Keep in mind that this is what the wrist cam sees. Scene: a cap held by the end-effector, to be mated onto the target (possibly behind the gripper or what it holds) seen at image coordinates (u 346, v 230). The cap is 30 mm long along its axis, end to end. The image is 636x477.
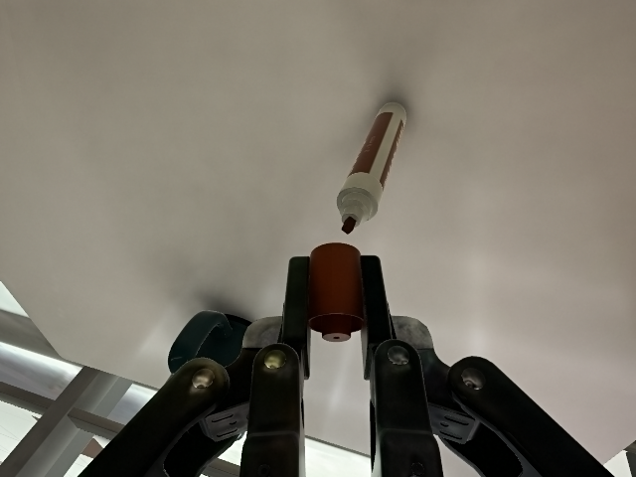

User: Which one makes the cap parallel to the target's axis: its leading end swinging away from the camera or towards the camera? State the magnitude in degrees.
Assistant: 13° away

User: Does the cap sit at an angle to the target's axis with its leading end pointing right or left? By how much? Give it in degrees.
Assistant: 19° left

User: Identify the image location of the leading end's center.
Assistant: (335, 255)

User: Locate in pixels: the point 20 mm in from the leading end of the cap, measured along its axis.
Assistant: (336, 307)

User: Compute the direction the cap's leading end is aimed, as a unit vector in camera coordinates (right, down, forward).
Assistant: [0.01, -0.84, 0.54]

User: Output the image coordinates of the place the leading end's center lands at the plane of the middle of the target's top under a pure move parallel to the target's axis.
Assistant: (345, 229)
